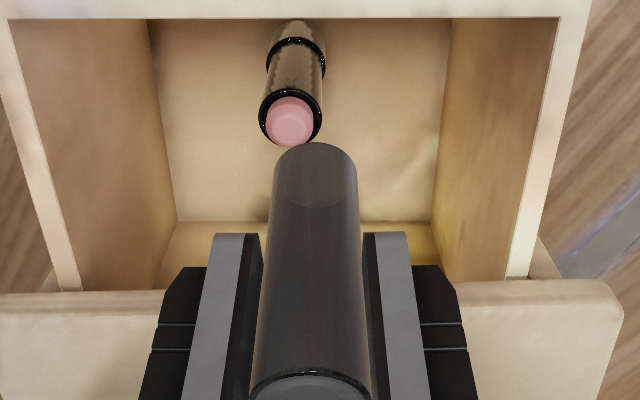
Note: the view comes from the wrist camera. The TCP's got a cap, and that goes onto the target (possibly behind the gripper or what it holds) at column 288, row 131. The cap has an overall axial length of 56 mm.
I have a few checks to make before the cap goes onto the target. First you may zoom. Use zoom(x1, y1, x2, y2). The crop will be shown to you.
zoom(210, 40, 440, 270)
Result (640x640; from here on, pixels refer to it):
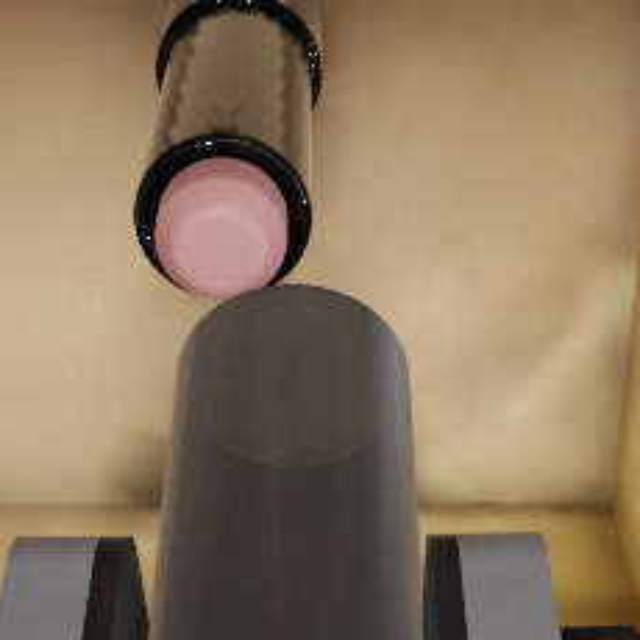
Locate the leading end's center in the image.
(292, 381)
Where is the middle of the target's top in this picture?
(219, 253)
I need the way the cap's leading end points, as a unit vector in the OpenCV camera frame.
[0.01, -0.63, 0.78]
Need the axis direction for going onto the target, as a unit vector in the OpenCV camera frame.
[-0.01, -0.53, 0.85]
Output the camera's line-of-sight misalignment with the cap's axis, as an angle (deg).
37°
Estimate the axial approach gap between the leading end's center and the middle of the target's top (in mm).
13.7 mm
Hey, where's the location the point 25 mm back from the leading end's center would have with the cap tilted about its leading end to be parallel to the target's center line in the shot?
(293, 566)
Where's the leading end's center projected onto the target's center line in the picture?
(212, 327)
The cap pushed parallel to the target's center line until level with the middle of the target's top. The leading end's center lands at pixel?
(292, 303)
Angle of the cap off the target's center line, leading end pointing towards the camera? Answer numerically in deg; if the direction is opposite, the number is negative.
7
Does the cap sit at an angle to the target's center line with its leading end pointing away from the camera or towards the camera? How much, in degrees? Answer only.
Towards, 7°
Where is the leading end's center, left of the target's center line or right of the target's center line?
Right
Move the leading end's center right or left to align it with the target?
Left
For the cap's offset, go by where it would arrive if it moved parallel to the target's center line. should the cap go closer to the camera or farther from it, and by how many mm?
closer to the camera, 4.5 mm
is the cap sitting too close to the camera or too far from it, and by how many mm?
too far from the camera, 4.5 mm
